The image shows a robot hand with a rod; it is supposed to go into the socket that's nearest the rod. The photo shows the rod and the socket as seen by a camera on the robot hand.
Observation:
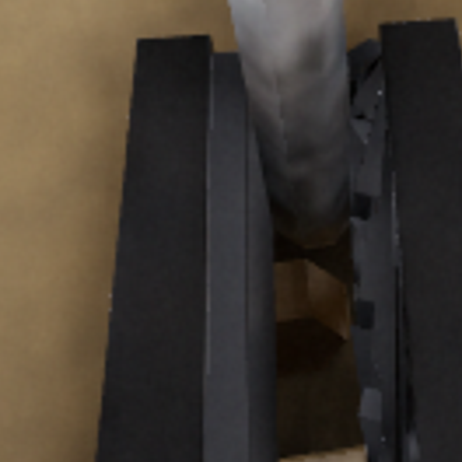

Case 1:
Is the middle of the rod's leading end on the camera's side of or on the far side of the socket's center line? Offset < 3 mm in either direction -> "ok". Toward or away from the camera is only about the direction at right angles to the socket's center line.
Far side

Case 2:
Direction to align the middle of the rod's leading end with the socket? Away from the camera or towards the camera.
Towards

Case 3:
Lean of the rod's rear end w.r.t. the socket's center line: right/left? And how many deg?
1° left

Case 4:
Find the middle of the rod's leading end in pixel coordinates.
(313, 213)

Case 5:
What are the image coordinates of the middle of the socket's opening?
(290, 316)

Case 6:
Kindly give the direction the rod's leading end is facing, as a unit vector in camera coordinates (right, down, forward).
[0.12, 0.56, 0.82]

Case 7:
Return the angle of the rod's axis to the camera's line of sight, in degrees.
27

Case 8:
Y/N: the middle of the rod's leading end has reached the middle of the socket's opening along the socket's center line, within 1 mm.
No

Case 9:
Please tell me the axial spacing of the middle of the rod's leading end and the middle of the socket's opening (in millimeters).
5

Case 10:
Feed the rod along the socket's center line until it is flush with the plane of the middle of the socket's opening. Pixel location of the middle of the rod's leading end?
(314, 232)
